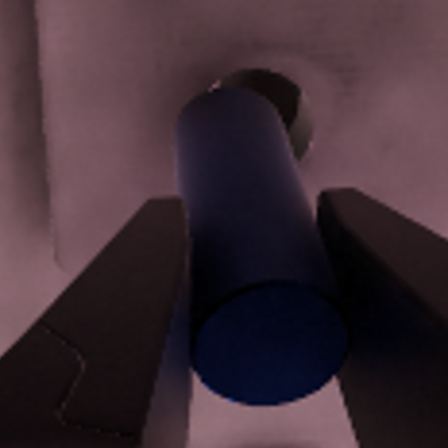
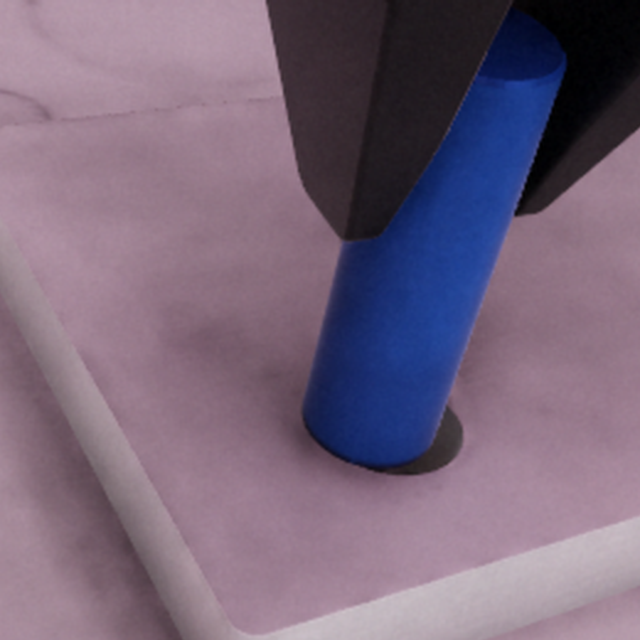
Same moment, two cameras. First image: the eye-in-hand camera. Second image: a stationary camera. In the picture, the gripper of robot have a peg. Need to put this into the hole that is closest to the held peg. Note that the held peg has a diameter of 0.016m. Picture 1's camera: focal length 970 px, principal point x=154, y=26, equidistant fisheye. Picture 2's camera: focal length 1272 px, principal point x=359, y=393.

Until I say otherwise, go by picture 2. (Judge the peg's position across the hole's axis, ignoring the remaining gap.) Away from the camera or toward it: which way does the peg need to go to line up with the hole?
away

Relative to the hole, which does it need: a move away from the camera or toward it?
away

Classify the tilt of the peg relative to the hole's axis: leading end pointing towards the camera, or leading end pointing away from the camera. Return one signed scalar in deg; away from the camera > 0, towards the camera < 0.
4

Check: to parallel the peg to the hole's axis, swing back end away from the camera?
Yes

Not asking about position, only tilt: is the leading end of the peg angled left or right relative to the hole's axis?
Left
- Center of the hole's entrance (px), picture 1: x=254, y=126
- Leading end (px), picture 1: x=228, y=136
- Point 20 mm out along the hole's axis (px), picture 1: x=270, y=176
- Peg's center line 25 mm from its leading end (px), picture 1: x=246, y=223
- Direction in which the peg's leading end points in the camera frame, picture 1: [-0.02, -0.32, 0.95]
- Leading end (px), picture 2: x=367, y=421
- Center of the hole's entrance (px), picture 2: x=392, y=425
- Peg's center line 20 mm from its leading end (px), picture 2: x=407, y=290
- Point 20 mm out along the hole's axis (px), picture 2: x=421, y=287
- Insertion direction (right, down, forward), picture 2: [-0.14, 0.77, 0.62]
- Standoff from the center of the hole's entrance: 0.22 cm
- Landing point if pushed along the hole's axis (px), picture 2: x=365, y=435
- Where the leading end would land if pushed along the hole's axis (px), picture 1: x=227, y=131

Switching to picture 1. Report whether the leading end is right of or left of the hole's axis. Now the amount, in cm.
0.40 cm left

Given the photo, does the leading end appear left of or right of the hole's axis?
Left

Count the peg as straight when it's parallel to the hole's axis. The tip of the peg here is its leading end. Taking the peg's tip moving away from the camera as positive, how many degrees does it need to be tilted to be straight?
6°

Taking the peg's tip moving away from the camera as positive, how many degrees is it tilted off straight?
-6°
